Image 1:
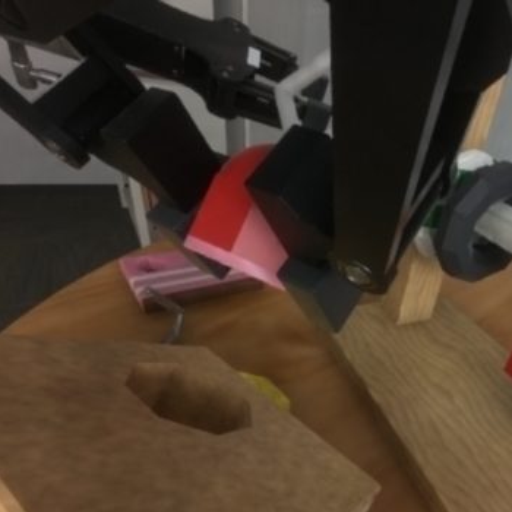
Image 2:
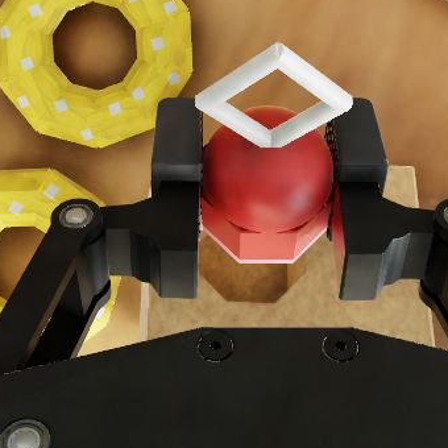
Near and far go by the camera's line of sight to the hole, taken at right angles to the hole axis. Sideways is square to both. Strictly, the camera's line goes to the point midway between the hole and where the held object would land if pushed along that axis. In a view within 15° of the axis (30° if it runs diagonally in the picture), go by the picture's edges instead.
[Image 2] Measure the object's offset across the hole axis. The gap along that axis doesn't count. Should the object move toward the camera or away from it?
away
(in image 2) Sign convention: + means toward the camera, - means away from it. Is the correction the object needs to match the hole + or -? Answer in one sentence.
The correction is -.
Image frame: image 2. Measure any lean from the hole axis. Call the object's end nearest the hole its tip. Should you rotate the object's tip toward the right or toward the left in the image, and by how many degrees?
Toward the left, 7.5°
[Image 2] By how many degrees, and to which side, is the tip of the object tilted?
7.5° to the right
